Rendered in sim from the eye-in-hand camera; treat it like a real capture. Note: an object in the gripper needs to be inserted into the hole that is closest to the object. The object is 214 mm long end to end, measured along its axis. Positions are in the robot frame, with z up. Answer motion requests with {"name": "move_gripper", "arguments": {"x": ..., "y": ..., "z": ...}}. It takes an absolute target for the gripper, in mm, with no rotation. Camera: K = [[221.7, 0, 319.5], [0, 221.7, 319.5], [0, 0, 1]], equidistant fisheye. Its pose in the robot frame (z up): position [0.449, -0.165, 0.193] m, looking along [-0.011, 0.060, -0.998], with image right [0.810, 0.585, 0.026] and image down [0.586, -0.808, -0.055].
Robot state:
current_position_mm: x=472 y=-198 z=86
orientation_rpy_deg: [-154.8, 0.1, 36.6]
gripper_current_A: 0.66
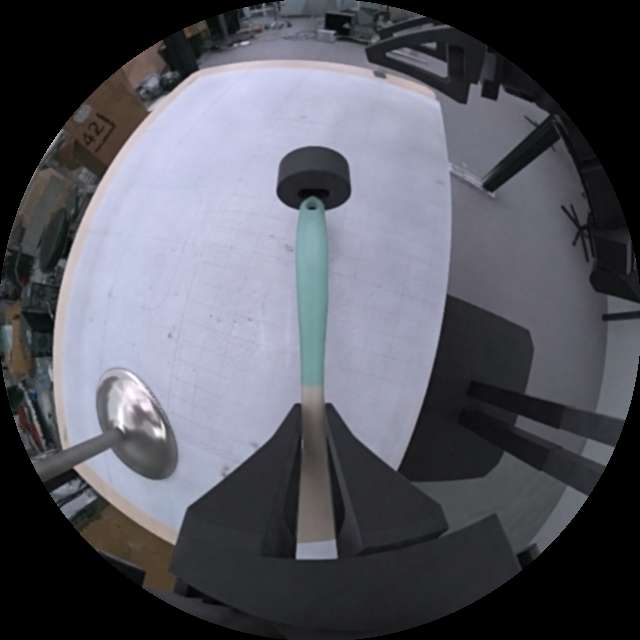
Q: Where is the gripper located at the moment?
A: x=472 y=-198 z=86
